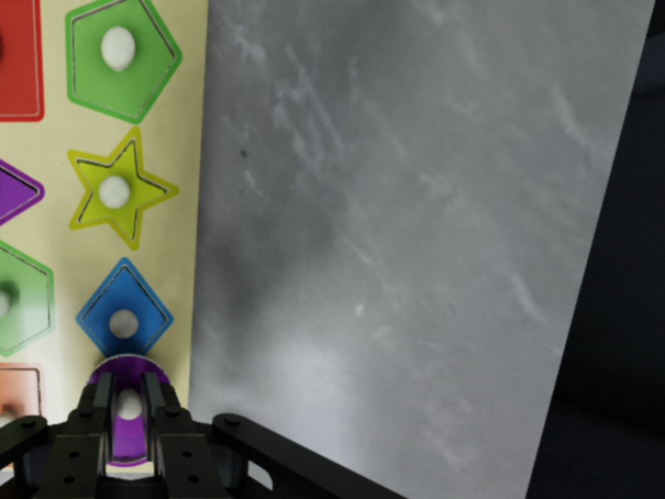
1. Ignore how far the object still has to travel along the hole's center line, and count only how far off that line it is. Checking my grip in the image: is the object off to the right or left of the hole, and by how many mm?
Right, 2.5 mm
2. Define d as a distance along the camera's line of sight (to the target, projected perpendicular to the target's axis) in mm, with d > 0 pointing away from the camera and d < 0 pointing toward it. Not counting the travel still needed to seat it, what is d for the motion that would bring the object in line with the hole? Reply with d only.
21.0
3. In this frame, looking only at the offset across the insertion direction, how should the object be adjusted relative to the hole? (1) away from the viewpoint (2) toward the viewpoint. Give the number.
1
